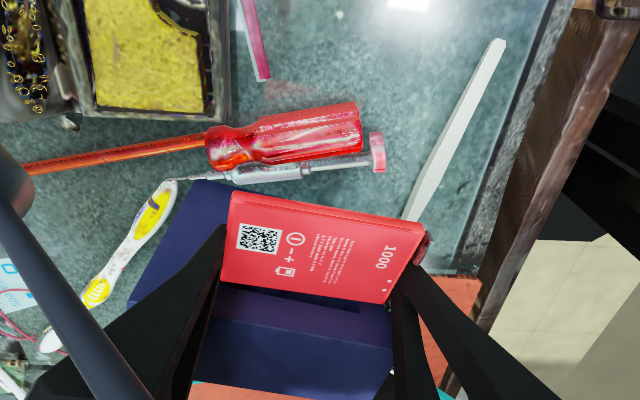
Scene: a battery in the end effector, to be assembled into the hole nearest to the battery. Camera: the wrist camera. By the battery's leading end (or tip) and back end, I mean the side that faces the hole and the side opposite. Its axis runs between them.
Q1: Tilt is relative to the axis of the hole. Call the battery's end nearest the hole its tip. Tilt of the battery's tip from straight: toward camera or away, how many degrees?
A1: Away, 7°

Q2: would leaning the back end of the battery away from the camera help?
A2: yes

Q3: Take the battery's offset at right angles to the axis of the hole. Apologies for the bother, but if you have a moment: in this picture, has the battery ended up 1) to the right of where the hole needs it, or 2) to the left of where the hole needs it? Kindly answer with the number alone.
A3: 1

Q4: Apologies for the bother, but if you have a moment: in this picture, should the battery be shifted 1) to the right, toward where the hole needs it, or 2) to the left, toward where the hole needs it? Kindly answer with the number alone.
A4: 2

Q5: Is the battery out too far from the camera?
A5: Yes

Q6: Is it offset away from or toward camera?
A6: Away
